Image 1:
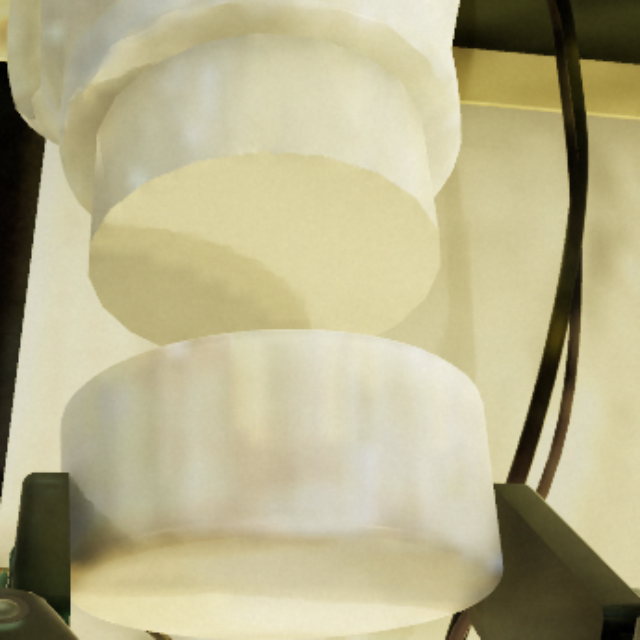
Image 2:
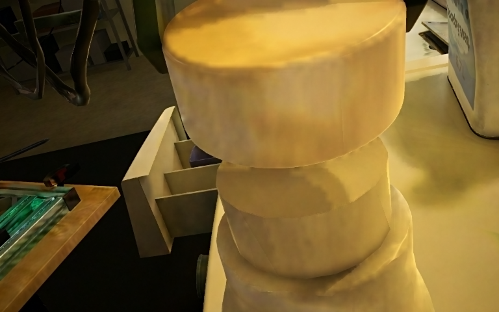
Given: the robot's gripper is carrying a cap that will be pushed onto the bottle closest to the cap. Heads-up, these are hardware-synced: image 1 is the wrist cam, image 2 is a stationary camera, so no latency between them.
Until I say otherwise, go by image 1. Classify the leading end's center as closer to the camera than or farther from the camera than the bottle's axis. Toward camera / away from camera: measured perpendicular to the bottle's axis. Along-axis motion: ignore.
farther
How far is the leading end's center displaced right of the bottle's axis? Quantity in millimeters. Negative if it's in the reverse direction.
-0.2
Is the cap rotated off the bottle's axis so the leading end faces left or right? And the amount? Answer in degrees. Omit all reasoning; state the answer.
left, 1 degree
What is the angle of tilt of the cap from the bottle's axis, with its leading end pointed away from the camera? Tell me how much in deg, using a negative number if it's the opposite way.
-7
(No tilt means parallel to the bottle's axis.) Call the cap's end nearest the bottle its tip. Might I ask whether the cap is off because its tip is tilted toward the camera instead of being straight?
Yes
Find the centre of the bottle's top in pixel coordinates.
[261, 271]
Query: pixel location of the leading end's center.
[266, 418]
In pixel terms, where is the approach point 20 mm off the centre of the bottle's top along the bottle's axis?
[265, 379]
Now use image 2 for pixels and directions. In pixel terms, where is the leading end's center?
[289, 100]
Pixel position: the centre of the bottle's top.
[298, 160]
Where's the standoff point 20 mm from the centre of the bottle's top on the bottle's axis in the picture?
[288, 105]
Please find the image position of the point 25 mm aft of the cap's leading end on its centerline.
[278, 16]
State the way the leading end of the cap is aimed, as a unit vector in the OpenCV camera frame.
[0.17, 0.77, 0.62]
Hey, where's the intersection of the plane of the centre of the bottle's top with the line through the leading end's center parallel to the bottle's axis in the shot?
[302, 168]
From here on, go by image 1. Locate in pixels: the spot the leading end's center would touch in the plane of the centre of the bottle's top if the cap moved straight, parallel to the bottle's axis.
[261, 289]
